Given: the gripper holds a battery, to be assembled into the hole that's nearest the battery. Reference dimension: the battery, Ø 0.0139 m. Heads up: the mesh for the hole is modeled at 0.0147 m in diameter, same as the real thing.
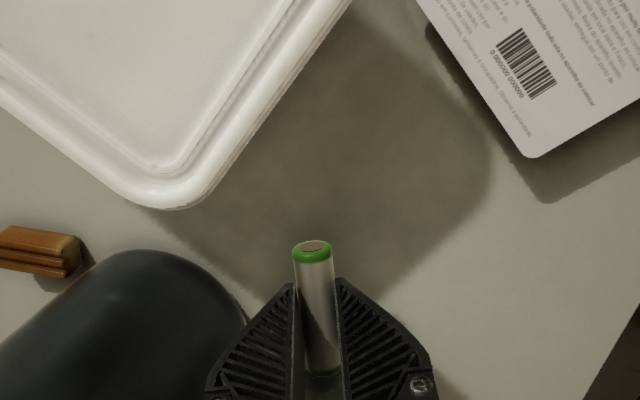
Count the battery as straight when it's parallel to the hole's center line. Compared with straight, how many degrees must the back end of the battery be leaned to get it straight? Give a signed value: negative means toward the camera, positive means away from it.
-7°
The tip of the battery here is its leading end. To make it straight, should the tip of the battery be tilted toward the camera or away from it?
The tip should be tilted 7° away from the camera.
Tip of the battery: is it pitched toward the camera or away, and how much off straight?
Toward, 7°
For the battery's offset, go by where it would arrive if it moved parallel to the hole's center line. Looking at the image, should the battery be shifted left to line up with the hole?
Yes
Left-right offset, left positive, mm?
-2 mm
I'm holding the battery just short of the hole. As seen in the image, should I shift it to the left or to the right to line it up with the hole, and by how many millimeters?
To the left, 2 mm
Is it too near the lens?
No
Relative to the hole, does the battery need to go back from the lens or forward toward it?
Forward toward the lens, 4 mm.
